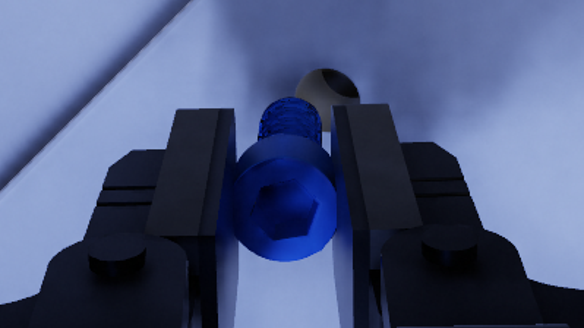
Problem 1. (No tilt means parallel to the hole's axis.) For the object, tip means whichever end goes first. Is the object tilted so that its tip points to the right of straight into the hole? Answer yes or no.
no

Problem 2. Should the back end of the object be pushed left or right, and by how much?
Left, 14°

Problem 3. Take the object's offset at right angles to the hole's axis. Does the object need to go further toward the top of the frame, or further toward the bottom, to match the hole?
Further toward the top

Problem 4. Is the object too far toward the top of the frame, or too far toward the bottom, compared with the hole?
Too far toward the bottom

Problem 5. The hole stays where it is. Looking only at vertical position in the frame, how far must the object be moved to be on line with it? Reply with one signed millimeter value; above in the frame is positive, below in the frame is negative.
+3 mm

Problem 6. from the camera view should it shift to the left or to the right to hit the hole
to the right
